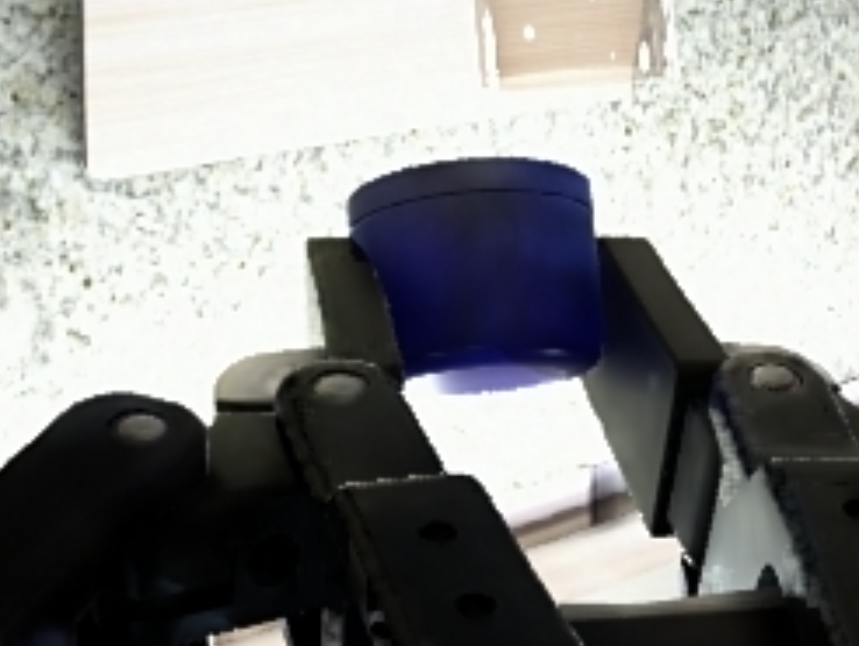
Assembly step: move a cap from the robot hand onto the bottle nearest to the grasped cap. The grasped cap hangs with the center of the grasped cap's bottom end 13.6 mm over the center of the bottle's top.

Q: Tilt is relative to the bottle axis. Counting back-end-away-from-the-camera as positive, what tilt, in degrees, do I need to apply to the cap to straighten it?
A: 26 degrees
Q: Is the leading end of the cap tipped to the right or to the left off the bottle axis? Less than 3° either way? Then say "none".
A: none
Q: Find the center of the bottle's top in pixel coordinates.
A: (575, 77)
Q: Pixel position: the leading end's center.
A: (468, 194)
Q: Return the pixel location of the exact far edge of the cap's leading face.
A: (476, 226)
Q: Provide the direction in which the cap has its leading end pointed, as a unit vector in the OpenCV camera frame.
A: [-0.05, -0.97, 0.25]
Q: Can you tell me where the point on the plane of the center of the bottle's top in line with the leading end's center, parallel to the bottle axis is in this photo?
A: (459, 86)
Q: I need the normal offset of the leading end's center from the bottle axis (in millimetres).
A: 14.2
